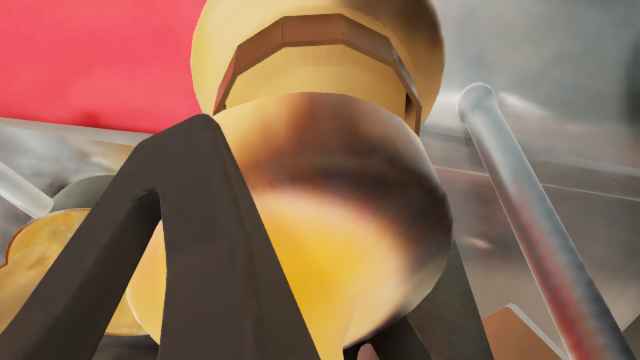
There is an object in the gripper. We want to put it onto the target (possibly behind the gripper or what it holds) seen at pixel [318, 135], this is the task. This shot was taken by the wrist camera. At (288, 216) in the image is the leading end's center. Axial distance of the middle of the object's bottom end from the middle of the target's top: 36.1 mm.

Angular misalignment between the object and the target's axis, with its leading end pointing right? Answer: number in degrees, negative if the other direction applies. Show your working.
Leading end at (288, 216)
20 mm back along its center line: (309, 298)
If it were straight, that would be at (287, 294)
The difference has a component of 21.4 px right
At about 5.6 px/mm, that's 21.4 / 5.6 = 3.8 mm
Its tail end leans asin(3.8 / 20) = 11° that way, so its leading end points left
So: -11
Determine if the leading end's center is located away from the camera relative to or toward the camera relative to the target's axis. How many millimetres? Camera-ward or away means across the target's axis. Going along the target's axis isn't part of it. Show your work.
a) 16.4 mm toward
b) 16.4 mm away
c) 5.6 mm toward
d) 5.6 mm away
Leading end at (288, 216), target at (318, 135)
Gap along the axis ≈ 36.1 mm
Pushed straight on, it lands at (289, 118)
Its miss has a component of 17.7 px toward the camera
Scale that way ≈ 3.18 px/mm
Offset = 17.7 / 3.18 = 5.6 mm
So: c
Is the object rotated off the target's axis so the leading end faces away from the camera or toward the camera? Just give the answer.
toward
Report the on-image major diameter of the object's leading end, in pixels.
302
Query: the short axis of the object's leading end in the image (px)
200
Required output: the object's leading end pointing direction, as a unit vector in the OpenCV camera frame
[-0.23, -0.70, 0.68]
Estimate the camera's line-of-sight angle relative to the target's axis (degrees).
35
